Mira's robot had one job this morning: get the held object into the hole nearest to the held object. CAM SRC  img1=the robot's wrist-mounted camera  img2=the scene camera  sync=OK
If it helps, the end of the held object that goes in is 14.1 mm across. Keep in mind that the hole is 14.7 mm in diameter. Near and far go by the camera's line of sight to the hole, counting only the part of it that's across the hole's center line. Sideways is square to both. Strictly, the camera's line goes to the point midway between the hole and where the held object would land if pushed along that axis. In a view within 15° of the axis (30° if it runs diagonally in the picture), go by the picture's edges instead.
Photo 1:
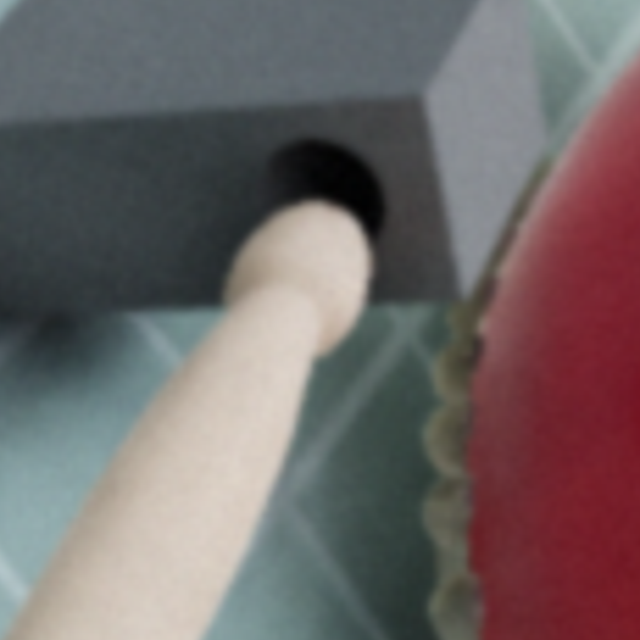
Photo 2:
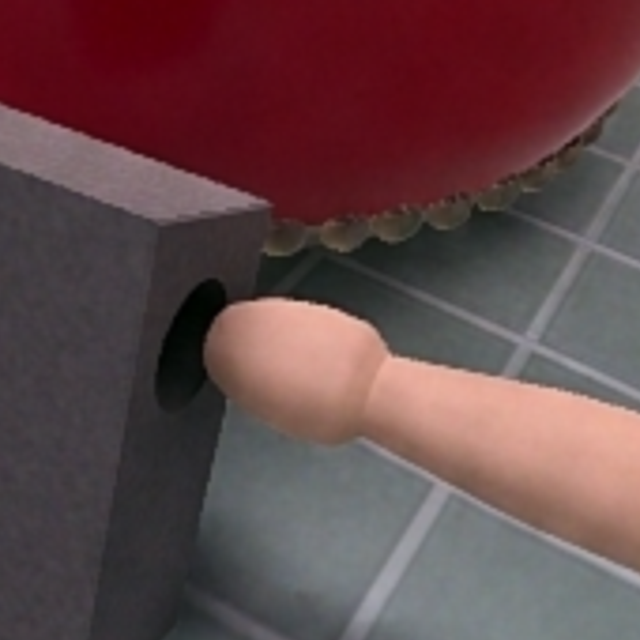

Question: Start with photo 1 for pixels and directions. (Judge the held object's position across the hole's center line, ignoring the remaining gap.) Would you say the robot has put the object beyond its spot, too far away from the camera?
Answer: Yes
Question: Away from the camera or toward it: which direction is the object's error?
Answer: Away from the camera.
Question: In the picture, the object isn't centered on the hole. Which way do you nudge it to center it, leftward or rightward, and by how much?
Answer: Leftward, 2.4 mm
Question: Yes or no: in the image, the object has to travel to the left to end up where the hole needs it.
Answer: Yes
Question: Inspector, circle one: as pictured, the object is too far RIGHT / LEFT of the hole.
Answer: Right
